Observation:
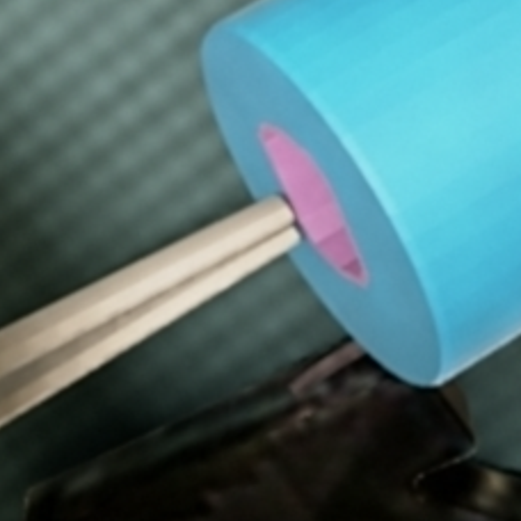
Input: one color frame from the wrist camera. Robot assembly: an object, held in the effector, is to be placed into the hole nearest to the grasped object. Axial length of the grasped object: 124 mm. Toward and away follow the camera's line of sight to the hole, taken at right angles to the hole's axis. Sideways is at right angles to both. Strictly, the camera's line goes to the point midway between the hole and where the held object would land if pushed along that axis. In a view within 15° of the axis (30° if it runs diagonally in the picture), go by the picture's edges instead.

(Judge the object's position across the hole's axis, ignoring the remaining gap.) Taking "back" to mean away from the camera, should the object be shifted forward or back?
forward
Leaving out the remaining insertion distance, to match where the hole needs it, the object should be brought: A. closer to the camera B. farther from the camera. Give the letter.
A
